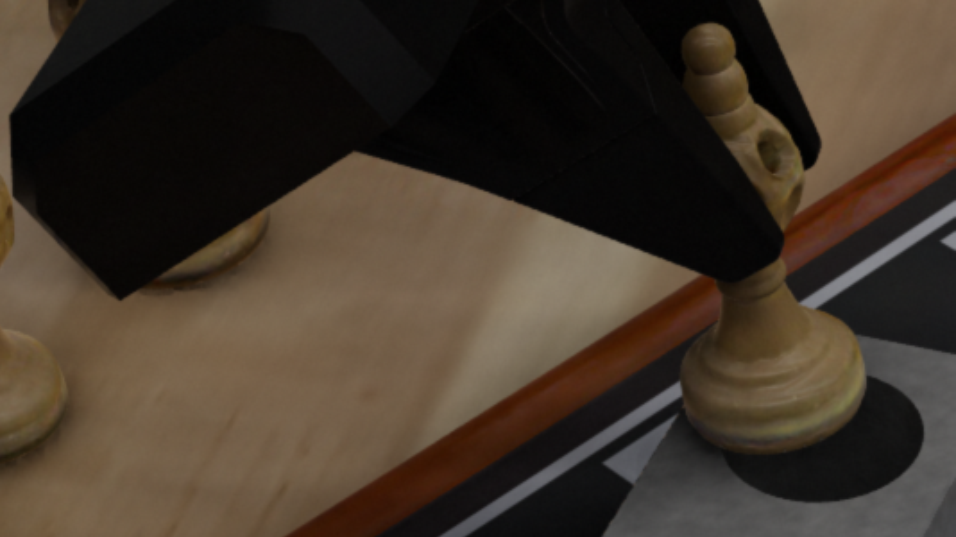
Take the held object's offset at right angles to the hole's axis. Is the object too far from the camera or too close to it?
Too far from the camera, by 5 mm.
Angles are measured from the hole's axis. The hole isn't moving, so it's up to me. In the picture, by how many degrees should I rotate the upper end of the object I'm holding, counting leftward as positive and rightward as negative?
-6°
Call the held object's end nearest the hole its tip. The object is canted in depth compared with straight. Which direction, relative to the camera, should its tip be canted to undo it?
Away from the camera
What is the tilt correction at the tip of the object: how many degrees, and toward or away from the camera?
5° away from the camera
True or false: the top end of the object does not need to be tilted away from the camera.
True
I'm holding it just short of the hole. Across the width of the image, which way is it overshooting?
To the left.
